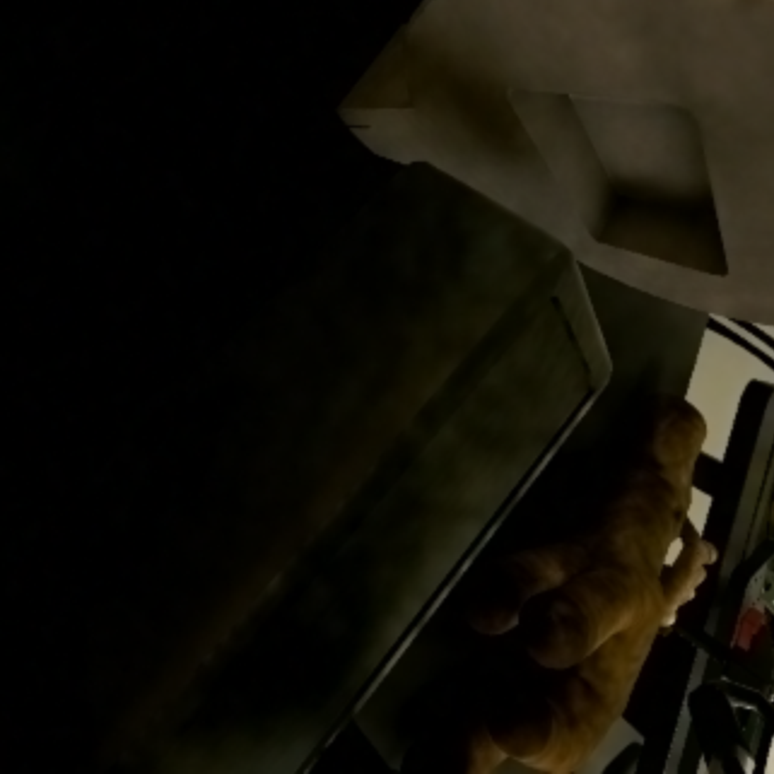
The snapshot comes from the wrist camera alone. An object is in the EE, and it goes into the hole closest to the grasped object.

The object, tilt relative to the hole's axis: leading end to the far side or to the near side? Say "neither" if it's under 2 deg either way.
neither

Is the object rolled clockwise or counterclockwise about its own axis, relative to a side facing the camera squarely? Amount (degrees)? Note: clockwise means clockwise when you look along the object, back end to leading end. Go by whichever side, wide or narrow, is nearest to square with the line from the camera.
30 deg counterclockwise

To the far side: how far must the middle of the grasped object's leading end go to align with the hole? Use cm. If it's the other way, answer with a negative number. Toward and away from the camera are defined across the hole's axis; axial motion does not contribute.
-0.08

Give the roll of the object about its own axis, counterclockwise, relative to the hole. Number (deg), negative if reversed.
-6

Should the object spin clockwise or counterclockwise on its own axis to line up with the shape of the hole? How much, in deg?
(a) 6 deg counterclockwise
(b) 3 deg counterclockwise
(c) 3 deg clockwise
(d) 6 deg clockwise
a

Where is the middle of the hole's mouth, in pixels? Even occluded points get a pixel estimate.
(627, 192)

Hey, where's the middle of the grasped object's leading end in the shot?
(531, 270)

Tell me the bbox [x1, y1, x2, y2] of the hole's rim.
[501, 88, 736, 281]

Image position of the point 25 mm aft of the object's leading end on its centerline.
(434, 385)

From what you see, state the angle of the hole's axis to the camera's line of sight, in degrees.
63

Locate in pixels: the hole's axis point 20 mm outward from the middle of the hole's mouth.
(580, 285)

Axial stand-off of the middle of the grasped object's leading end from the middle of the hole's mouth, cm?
2.16 cm

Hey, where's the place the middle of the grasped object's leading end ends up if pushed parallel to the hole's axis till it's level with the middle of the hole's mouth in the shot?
(584, 173)
